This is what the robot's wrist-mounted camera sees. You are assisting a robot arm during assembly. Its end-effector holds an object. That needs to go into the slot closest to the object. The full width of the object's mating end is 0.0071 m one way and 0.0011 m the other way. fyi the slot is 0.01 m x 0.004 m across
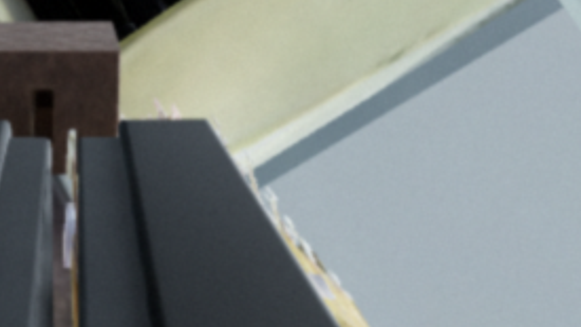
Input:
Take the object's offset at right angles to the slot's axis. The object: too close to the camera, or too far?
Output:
Too far

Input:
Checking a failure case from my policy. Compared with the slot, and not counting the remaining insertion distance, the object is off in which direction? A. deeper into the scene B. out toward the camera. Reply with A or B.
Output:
A

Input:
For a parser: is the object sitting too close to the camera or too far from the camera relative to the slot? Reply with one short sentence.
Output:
It is too far from the camera.

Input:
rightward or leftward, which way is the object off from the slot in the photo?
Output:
rightward

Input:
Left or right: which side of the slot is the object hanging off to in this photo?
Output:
right

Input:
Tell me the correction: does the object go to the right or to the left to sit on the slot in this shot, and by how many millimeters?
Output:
To the left, 5.1 millimeters
